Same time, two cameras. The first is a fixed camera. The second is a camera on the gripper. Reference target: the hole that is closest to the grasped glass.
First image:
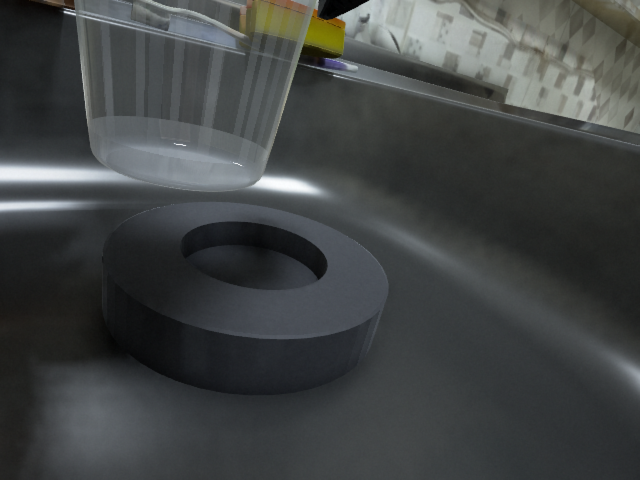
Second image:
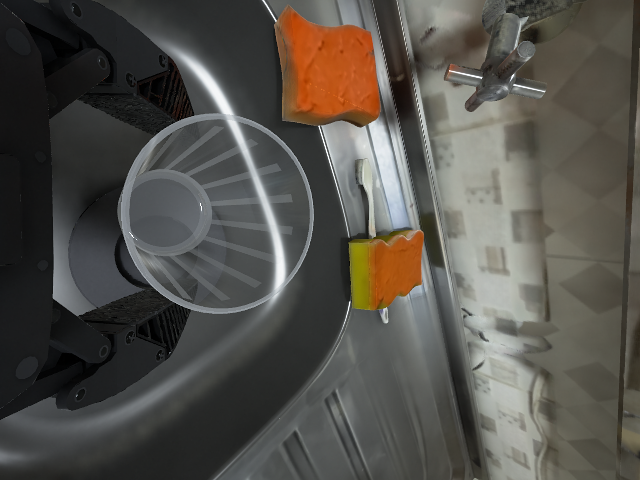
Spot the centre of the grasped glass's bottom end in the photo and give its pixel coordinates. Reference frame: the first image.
(182, 167)

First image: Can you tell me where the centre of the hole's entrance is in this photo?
(256, 250)

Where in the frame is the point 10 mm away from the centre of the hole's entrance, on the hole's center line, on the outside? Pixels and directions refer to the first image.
(260, 230)

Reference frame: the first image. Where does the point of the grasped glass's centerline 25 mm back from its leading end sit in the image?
(189, 102)

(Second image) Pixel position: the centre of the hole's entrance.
(159, 252)

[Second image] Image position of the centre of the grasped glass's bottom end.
(165, 213)

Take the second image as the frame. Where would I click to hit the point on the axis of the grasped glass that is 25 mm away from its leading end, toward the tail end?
(174, 213)

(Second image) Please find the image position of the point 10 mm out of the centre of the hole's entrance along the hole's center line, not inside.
(162, 254)

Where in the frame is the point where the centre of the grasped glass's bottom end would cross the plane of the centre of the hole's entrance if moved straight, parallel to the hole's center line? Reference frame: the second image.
(155, 213)

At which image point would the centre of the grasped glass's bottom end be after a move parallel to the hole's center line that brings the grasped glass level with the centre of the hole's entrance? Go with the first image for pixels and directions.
(175, 243)

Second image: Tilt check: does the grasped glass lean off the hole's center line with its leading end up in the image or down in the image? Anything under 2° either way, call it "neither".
neither

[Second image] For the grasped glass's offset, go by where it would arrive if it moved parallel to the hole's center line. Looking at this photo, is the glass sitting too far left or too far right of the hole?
It's sitting too far left.

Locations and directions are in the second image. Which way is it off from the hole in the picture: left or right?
Left

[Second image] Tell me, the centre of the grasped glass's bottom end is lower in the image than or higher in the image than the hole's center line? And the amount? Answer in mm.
34.9 mm higher

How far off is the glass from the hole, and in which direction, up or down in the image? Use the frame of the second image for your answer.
34.9 mm up

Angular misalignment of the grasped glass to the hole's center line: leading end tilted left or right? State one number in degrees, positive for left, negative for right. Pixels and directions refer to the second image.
0
